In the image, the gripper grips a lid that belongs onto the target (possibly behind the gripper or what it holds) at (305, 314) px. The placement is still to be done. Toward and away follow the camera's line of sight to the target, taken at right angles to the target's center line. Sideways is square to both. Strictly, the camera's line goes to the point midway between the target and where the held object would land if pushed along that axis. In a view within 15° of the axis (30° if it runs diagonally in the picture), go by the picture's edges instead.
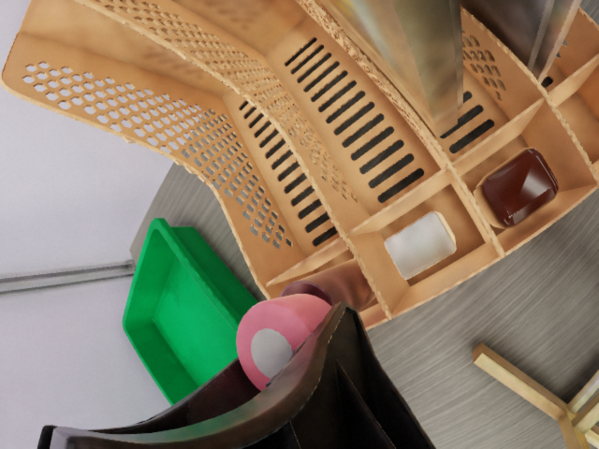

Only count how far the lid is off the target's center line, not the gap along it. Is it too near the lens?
Yes
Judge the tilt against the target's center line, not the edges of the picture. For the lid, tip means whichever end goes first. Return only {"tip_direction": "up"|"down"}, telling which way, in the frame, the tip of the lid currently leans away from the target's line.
{"tip_direction": "down"}
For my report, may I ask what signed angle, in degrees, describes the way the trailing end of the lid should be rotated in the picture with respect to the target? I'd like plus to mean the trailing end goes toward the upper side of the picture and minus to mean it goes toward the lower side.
-6.8°
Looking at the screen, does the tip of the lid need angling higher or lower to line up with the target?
Higher
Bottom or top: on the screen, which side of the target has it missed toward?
bottom
